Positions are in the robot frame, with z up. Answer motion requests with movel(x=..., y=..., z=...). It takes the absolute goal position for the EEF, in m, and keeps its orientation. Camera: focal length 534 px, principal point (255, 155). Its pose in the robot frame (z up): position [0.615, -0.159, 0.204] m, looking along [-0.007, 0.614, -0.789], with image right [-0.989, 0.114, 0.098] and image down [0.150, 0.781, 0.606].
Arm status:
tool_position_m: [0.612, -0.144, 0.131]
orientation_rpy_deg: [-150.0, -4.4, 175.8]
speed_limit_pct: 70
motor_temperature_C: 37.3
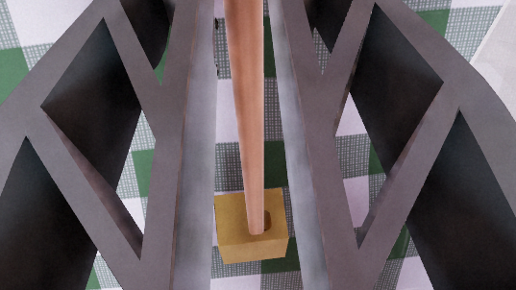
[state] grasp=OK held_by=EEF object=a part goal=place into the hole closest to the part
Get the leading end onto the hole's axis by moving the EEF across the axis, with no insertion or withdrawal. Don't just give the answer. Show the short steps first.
Now at [0.612, -0.144, 0.131]
Move by [-0.002, -0.002, -0.003]
x: 0.612 - 0.002 = 0.610
y: -0.144 - 0.002 = -0.146
z: 0.131 - 0.003 = 0.128
Answer: movel(x=0.610, y=-0.146, z=0.128)
